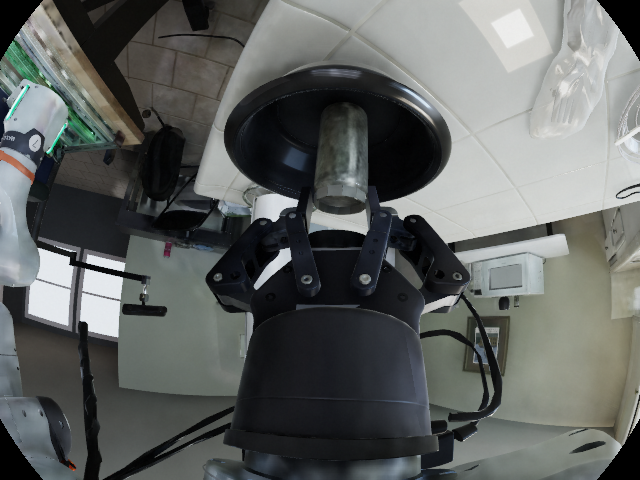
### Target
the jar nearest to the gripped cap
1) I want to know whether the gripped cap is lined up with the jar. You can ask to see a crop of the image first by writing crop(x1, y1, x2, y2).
crop(300, 170, 400, 270)
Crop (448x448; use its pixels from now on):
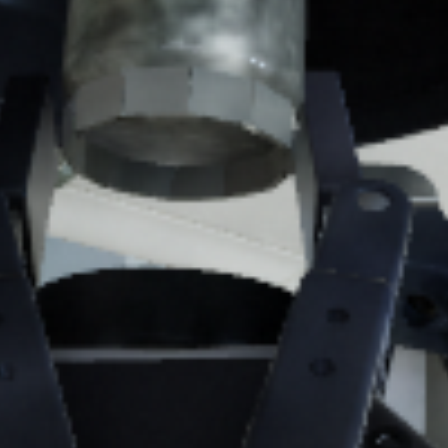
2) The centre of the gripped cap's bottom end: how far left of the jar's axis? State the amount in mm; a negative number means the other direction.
-0.3
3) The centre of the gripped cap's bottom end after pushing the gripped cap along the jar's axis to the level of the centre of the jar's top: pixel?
(180, 158)
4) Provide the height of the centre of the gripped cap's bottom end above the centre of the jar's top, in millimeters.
25.7 mm
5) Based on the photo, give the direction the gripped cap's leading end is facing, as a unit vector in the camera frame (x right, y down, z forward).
[0.07, -0.96, 0.28]
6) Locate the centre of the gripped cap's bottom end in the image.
(172, 312)
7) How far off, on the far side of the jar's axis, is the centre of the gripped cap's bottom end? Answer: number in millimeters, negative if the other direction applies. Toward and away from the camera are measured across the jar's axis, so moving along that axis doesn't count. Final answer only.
-1.6
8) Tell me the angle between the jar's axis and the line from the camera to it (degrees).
68 degrees
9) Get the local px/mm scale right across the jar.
6.1
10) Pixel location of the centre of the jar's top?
(178, 162)
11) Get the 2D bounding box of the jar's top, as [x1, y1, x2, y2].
[62, 113, 296, 202]
